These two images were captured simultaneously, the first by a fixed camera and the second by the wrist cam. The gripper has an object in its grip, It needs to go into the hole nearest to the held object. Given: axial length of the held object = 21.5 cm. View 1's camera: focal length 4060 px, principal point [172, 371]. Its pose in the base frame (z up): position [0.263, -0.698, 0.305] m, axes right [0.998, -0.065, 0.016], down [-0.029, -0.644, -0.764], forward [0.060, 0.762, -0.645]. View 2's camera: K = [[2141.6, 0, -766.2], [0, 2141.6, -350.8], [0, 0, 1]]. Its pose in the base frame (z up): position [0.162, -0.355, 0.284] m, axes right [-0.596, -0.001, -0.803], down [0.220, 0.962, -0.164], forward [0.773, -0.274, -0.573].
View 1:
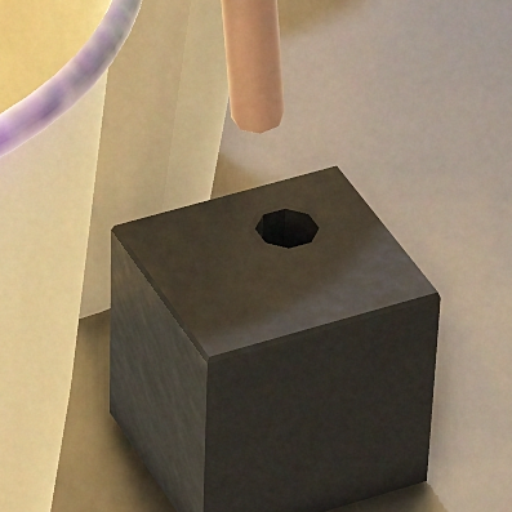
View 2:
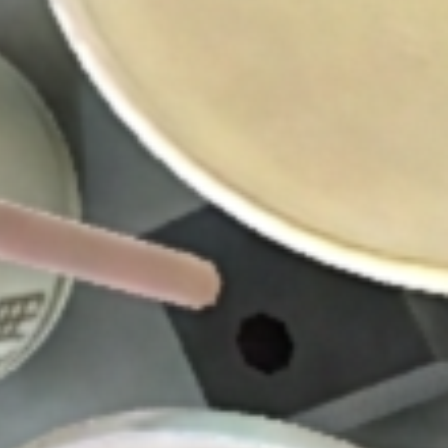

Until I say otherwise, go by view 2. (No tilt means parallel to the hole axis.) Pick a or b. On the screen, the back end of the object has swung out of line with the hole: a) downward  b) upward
b

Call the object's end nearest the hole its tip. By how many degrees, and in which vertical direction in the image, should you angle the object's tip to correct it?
7° up

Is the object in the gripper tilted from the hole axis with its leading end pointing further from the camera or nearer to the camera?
further

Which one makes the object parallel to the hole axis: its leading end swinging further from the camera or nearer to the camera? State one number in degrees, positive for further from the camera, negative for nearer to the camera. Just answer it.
-6

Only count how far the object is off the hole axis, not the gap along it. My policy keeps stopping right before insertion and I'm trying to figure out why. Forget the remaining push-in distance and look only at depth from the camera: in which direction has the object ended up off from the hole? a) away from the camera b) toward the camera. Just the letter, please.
b

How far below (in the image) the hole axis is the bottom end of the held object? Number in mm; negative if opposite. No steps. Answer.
-6.8
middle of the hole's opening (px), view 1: [287, 228]
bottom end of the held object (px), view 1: [258, 116]
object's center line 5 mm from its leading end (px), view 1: [255, 82]
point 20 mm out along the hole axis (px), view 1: [293, 82]
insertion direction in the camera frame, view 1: [-0.02, 0.76, 0.64]
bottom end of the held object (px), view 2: [197, 282]
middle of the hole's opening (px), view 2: [264, 343]
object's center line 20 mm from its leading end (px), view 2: [110, 259]
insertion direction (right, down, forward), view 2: [0.80, 0.16, 0.57]
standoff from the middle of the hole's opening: 20.7 mm
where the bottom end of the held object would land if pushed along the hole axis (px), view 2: [293, 281]
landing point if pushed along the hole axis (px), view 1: [252, 269]
